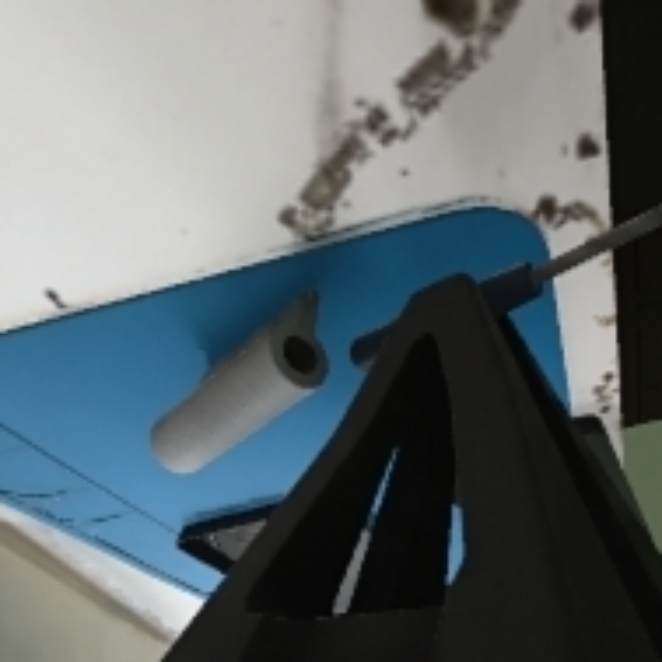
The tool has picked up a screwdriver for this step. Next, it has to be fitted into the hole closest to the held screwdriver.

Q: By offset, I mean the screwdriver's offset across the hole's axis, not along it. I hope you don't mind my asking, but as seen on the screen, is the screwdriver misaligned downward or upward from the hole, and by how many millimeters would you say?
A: Downward, 8.1 mm

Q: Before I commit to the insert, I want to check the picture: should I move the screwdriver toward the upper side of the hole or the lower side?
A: Move it toward the upper side in the picture.

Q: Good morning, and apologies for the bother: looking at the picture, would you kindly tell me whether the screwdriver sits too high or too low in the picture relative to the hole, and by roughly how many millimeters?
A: Too low, by 8.1 mm

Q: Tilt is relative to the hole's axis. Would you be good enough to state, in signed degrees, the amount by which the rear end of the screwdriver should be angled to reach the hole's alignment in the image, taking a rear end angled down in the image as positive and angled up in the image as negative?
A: -8°

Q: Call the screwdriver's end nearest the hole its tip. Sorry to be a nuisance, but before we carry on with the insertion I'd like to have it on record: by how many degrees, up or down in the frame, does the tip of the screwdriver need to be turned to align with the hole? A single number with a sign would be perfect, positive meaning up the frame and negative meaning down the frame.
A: -8°

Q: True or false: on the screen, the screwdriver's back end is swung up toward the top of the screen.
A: False

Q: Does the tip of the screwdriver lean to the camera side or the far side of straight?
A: It leans to the far side, by 5°.

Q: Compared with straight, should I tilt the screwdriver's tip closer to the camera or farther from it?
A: Closer to the camera.

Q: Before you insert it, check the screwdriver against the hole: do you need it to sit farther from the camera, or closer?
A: Closer

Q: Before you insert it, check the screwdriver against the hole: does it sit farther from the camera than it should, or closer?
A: Farther

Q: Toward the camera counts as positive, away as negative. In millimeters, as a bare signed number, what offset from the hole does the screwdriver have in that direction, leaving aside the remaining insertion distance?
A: -6.6
